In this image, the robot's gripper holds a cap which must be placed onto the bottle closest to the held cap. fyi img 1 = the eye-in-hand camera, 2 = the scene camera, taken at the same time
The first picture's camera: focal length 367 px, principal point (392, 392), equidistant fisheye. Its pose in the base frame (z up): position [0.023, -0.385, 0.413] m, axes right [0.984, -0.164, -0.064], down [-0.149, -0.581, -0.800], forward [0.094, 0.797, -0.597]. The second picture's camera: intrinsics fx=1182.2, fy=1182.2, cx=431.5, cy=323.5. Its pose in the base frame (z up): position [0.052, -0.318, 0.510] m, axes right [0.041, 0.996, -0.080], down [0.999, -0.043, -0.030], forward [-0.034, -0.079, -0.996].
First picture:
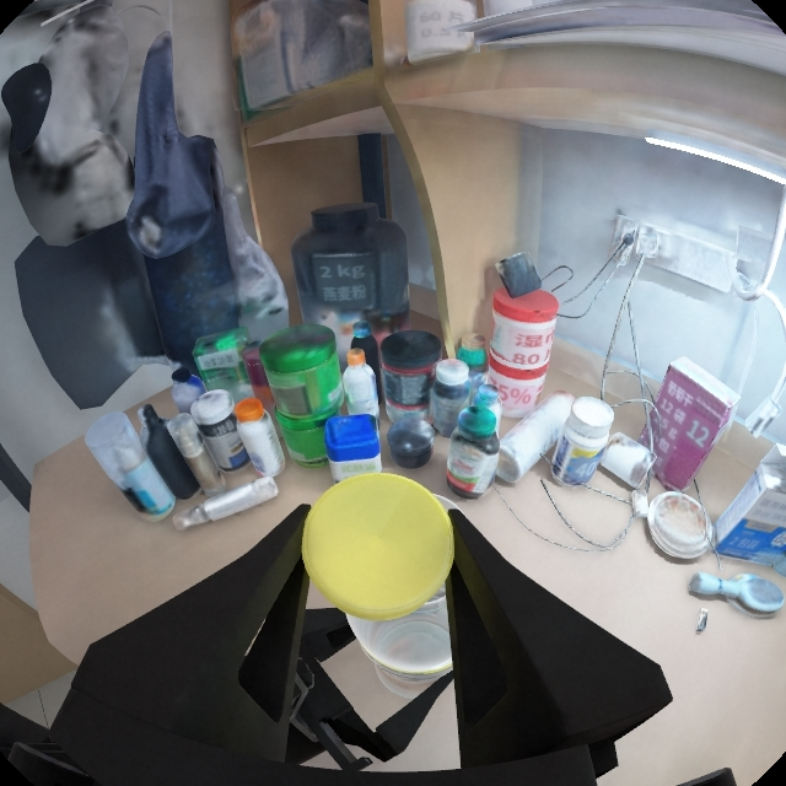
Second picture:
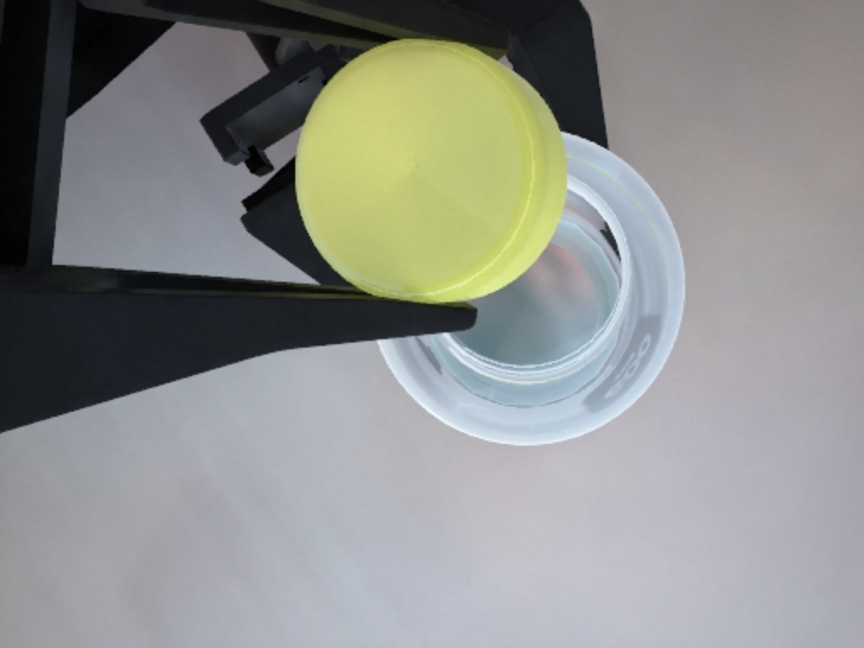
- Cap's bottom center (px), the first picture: (377, 554)
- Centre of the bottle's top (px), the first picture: (418, 531)
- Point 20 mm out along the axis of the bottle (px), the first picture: (417, 498)
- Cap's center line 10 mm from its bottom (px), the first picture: (378, 546)
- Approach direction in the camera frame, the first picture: [0.06, 0.80, 0.60]
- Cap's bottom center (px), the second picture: (447, 178)
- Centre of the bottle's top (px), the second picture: (525, 269)
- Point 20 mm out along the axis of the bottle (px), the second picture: (525, 259)
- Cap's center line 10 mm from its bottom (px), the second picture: (428, 174)
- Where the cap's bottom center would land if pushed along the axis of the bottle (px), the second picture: (452, 188)
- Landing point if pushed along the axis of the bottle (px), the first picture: (381, 570)
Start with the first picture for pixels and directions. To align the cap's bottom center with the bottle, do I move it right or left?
Right
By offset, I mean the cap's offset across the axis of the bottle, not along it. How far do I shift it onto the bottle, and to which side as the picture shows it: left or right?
14.0 mm to the right
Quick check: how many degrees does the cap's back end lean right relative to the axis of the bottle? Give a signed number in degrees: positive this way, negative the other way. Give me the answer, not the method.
5
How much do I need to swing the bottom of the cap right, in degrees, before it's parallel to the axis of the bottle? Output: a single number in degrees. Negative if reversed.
5
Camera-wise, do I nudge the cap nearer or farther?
farther
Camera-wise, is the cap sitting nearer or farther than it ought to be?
nearer
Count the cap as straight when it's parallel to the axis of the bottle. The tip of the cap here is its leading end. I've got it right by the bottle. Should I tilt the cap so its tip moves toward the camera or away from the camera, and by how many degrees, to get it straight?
Tip toward the camera, 14°
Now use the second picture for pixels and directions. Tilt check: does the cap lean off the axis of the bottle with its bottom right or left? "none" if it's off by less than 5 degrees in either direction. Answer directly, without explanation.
Right
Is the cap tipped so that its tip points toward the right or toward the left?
Its tip points toward the right.
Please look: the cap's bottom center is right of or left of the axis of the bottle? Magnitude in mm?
13.0 mm left
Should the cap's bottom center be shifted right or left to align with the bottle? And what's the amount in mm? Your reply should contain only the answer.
13.0 mm right
